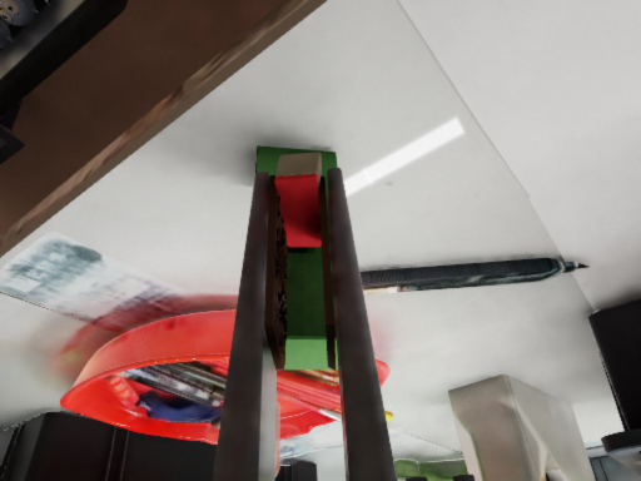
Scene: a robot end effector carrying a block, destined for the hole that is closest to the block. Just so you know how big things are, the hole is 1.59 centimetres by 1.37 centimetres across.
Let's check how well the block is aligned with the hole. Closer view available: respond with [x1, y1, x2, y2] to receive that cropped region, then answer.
[170, 90, 370, 290]
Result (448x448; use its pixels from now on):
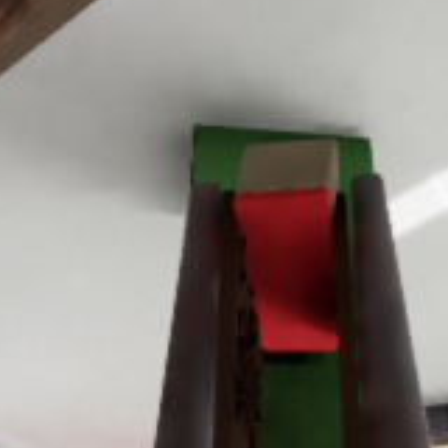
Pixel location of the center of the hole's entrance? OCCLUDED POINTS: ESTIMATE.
(272, 328)
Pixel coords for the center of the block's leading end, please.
(303, 327)
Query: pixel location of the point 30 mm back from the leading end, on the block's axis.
(284, 187)
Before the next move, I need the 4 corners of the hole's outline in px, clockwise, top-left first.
(222, 292), (319, 297), (323, 365), (221, 361)
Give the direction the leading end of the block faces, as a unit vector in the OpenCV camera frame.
[0.05, 0.57, 0.82]
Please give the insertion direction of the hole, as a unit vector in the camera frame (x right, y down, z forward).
[-0.15, 0.59, 0.79]
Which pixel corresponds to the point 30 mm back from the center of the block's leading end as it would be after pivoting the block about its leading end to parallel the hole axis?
(333, 182)
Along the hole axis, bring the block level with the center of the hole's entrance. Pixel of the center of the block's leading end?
(294, 369)
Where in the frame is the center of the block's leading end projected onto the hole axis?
(279, 285)
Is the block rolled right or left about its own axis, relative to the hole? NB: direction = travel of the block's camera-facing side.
Left
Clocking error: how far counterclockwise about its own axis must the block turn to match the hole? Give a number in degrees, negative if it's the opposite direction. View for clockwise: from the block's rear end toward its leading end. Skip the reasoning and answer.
+9
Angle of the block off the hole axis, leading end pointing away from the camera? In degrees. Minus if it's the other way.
+3
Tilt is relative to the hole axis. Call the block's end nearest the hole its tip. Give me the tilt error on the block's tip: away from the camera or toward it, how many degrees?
Away from the camera, 3°
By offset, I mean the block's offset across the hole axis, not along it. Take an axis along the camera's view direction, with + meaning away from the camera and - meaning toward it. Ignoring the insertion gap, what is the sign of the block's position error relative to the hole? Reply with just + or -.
-
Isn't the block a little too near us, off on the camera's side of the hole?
Yes
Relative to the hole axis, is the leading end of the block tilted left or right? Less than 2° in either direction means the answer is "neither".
Right
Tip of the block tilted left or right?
Right
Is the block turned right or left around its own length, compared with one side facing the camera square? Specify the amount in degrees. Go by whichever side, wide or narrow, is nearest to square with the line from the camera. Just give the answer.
Left, 13°
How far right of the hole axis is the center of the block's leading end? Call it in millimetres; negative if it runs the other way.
+5
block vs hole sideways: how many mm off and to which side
5 mm, right
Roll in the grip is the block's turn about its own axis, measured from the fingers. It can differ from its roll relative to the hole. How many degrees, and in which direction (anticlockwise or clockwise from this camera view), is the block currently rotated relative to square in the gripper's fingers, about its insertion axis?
8°, clockwise
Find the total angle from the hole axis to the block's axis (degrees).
12°
